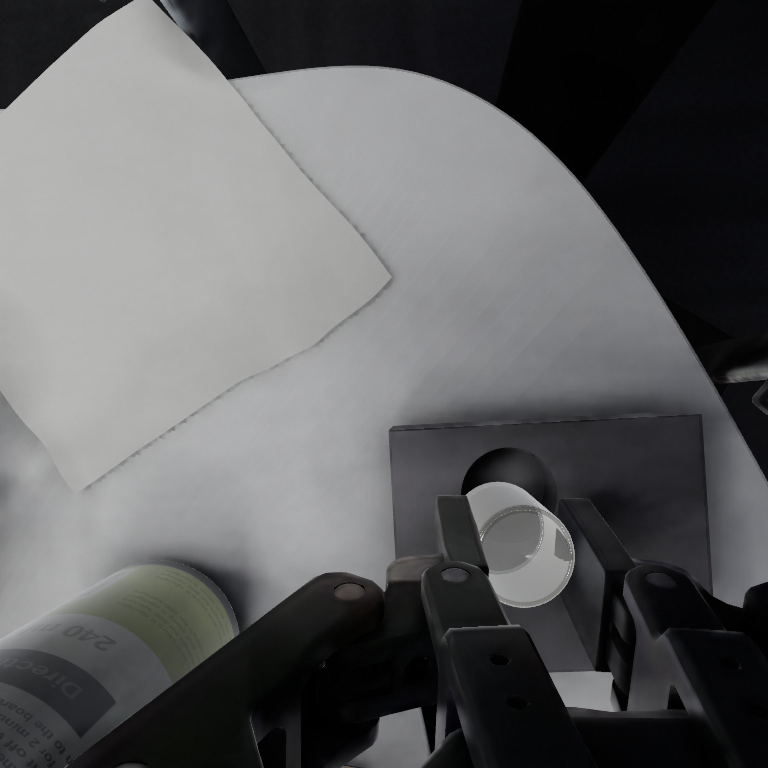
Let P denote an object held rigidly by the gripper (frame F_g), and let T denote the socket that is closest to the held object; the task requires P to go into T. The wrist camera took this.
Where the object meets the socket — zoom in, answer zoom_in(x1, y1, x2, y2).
zoom_in(350, 390, 620, 660)
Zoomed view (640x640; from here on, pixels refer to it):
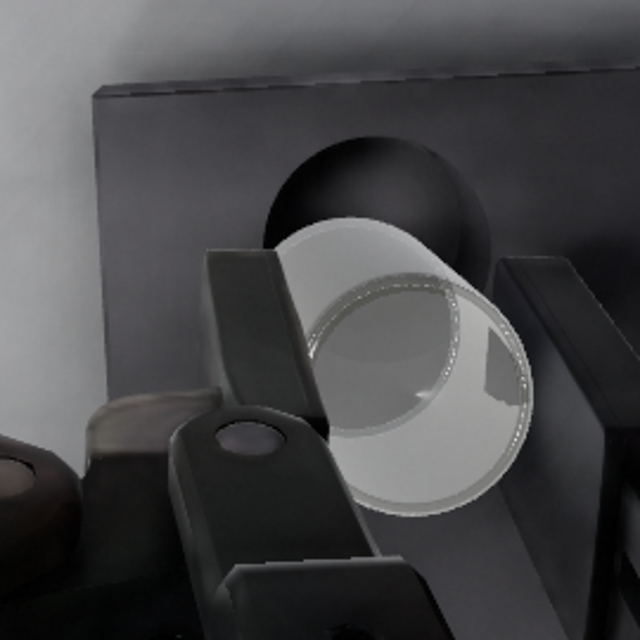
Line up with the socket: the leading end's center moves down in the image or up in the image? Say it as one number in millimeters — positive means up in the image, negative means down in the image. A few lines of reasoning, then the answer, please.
Leading end at (350, 327), socket at (376, 249)
Gap along the axis ≈ 2.1 mm
Pushed straight in, it lands at (348, 323)
Its miss has a component of 74.6 px down in the image
Scale that way ≈ 9.03 px/mm
Offset = 74.6 / 9.03 = 8.3 mm
=> 8.3
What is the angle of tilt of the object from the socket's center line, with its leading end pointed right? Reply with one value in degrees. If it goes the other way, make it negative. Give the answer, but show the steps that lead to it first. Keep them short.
Leading end at (350, 327)
30 mm back along its center line: (403, 386)
If it were straight, that would be at (383, 387)
The difference has a component of 20.5 px right
At about 10.96 px/mm, that's 20.5 / 10.96 = 1.9 mm
Its tail end leans asin(1.9 / 30) = 4° that way, so its leading end points left
=> -4
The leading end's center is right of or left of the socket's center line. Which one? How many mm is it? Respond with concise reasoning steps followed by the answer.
Leading end at (350, 327), socket at (376, 249)
Gap along the axis ≈ 2.1 mm
Pushed straight in, it lands at (348, 323)
Its miss has a component of 28.2 px left
Scale that way ≈ 9.08 px/mm
Offset = 28.2 / 9.08 = 3.1 mm
=> left, 3.1 mm
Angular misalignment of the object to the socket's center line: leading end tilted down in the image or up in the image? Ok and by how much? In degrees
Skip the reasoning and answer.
0°
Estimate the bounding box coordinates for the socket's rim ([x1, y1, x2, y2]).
[263, 136, 491, 363]
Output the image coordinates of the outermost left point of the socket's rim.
(263, 248)
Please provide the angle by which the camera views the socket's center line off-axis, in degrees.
10°
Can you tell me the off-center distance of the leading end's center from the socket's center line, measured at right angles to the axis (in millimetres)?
8.8 mm
